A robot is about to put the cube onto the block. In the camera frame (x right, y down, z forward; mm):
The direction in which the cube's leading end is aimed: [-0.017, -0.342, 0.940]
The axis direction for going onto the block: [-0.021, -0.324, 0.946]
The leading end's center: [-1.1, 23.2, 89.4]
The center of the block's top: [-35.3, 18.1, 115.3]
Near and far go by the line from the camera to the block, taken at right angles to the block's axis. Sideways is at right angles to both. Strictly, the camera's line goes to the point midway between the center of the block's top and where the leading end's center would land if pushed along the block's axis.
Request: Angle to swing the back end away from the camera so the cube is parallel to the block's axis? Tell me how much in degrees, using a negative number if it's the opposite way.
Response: -1.1
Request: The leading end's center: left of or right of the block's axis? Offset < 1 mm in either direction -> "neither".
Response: Right
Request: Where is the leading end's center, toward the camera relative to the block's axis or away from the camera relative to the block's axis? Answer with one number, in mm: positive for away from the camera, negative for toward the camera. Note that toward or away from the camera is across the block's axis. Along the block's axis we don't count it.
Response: -13.4
